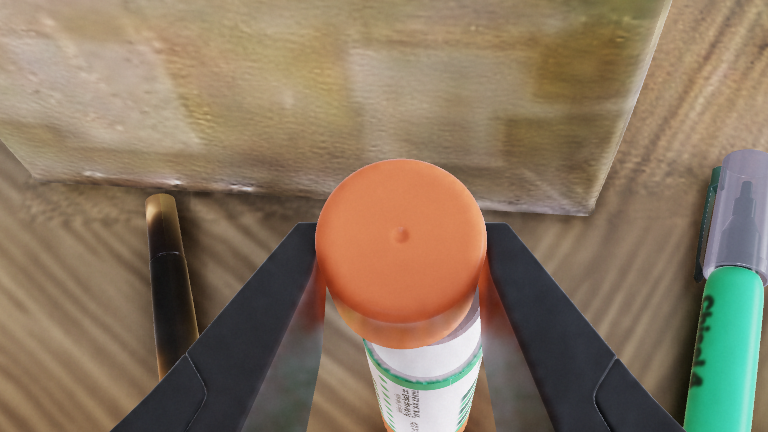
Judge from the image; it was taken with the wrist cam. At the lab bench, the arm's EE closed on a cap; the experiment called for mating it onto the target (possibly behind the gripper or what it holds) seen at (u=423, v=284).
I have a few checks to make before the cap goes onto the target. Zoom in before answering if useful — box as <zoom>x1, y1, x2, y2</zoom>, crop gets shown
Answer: <zoom>250, 150, 530, 430</zoom>
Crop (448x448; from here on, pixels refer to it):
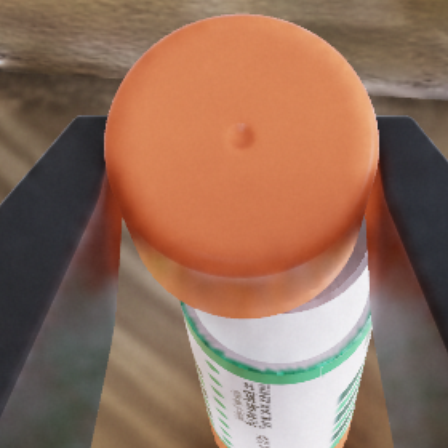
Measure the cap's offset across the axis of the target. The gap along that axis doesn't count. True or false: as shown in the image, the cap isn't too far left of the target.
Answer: False
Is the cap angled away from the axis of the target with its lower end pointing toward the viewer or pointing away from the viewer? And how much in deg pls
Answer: 8° away
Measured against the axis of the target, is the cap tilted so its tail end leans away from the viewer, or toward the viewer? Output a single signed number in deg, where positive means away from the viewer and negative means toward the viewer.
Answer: -8
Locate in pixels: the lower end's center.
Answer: (244, 201)
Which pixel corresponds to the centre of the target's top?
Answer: (277, 215)
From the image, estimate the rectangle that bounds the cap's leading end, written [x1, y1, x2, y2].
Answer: [127, 92, 361, 319]
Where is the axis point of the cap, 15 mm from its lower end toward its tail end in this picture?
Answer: (242, 161)
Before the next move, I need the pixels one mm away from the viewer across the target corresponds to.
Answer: 8.3
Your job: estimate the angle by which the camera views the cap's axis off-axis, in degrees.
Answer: 15
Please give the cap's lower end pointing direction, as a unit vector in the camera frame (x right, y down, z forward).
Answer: [0.04, 0.34, 0.94]
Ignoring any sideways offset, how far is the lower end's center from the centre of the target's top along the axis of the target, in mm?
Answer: 3 mm
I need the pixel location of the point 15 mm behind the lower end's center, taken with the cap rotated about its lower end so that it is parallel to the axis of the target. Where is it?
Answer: (240, 142)
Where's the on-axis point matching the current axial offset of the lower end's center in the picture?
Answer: (277, 205)
